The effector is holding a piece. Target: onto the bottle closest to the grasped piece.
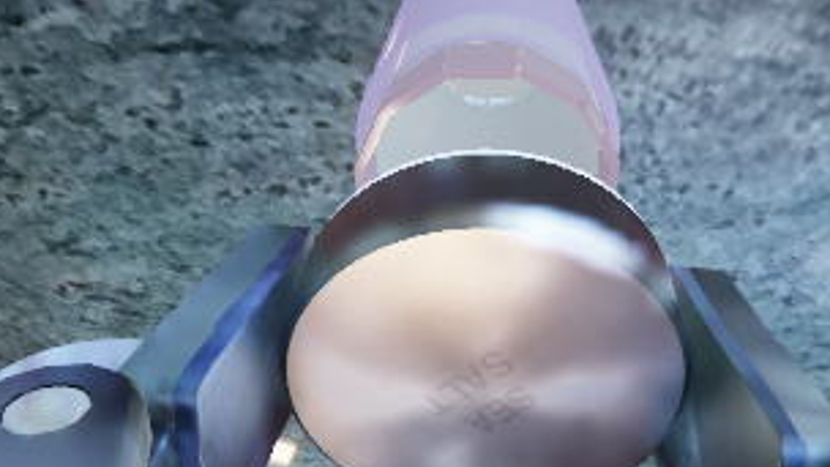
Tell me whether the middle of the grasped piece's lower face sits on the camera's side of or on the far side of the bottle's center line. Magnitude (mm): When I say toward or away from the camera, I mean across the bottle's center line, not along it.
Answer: far side, 5 mm
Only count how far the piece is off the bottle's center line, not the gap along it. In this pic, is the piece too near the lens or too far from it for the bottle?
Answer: Too far
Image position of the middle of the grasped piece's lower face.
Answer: [484, 315]
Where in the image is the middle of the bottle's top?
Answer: [486, 198]
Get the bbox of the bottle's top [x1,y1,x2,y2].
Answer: [354, 66, 619, 301]
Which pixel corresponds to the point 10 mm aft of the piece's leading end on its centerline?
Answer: [483, 371]
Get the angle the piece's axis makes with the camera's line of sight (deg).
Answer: 39.0°
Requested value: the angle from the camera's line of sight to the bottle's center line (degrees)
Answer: 29.0°
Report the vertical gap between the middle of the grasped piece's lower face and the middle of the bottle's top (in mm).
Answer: 21 mm
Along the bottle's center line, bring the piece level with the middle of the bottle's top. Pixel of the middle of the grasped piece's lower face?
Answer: [485, 225]
